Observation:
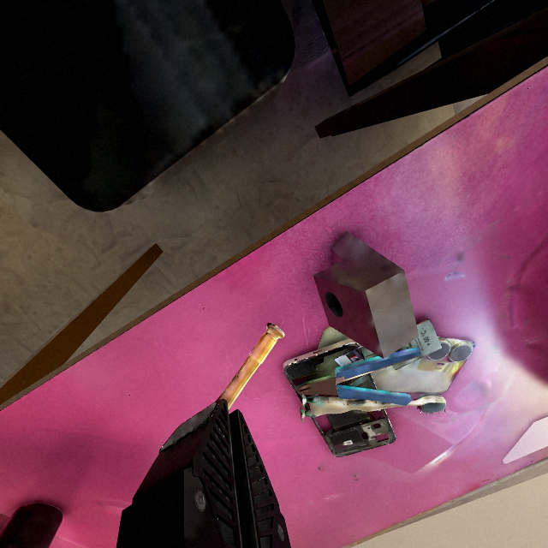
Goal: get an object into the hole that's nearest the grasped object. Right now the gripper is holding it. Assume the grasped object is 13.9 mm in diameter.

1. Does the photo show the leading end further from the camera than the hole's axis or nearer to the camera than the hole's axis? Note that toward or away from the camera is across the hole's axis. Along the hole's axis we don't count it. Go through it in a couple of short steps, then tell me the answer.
Leading end at (276, 328), hole at (333, 304)
Gap along the axis ≈ 36.4 mm
Pushed straight in, it lands at (324, 303)
Its miss has a component of 7.2 px further from the camera
Scale that way ≈ 0.61 px/mm
Offset = 7.2 / 0.61 = 11.8 mm
Final answer: Further

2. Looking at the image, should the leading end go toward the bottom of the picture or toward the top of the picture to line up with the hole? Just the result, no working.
Down

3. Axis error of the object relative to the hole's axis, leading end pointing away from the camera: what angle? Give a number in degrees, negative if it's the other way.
8

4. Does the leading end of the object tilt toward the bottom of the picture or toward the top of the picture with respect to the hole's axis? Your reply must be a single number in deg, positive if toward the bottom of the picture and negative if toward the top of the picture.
-26

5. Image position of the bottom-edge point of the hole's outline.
(341, 317)

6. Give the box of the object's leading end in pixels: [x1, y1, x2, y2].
[268, 321, 285, 334]

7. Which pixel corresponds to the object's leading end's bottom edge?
(285, 335)

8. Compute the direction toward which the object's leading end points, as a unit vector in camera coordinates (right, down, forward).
[0.56, -0.70, 0.43]
